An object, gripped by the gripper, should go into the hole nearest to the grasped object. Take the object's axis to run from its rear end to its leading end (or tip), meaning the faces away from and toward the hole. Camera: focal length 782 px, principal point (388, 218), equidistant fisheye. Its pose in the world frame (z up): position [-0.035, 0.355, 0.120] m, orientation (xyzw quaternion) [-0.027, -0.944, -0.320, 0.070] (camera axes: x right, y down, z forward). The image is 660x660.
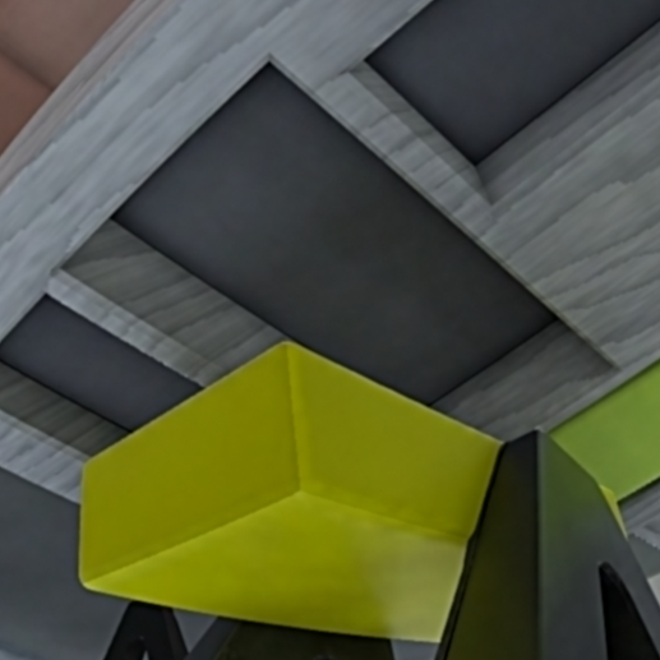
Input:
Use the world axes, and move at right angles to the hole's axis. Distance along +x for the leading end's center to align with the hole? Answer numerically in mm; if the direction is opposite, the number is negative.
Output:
-0.3

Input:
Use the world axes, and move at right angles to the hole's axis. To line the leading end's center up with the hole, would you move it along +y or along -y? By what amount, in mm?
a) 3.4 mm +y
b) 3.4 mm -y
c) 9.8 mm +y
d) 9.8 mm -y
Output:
d

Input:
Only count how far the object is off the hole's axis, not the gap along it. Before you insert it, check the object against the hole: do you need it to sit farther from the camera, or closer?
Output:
Closer

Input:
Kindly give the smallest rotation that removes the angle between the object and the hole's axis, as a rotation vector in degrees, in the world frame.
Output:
[10, 0, 0]

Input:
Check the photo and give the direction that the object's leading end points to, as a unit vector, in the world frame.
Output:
[0.00, -0.17, -0.98]

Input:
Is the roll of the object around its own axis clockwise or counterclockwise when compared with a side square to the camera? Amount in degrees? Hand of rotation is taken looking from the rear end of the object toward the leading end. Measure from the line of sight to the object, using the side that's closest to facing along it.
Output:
counterclockwise, 36°

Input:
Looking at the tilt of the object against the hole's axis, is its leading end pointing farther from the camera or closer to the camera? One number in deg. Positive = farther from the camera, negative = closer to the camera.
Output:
-10

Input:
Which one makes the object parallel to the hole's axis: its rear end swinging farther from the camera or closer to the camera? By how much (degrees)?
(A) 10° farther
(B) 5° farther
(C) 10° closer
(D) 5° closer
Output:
C

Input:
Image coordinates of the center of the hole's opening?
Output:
(370, 333)

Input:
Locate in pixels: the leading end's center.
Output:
(386, 485)

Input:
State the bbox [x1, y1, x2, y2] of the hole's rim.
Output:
[51, 57, 620, 489]

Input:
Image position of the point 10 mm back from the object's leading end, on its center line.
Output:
(400, 571)

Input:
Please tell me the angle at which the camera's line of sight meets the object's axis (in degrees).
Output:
67°

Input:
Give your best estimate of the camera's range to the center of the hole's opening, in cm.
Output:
8.7 cm

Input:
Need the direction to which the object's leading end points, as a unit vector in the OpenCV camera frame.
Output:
[-0.15, -0.73, 0.67]

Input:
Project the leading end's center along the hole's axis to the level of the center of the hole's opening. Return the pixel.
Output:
(369, 390)

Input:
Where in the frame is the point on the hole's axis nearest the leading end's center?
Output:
(389, 431)

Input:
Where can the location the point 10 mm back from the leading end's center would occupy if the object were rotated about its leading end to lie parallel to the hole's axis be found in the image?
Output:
(401, 565)
